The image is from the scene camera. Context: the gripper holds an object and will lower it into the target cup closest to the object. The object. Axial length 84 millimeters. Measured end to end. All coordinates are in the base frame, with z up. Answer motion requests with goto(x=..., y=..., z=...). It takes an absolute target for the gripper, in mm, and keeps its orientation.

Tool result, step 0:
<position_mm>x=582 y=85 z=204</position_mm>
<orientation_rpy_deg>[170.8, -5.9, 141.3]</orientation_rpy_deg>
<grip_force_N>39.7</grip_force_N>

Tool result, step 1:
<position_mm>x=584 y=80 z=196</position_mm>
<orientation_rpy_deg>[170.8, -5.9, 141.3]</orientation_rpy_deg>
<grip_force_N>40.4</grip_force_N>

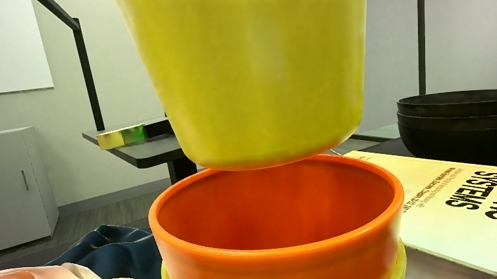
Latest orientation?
[170.8, -5.9, 141.3]
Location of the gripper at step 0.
x=582 y=85 z=204
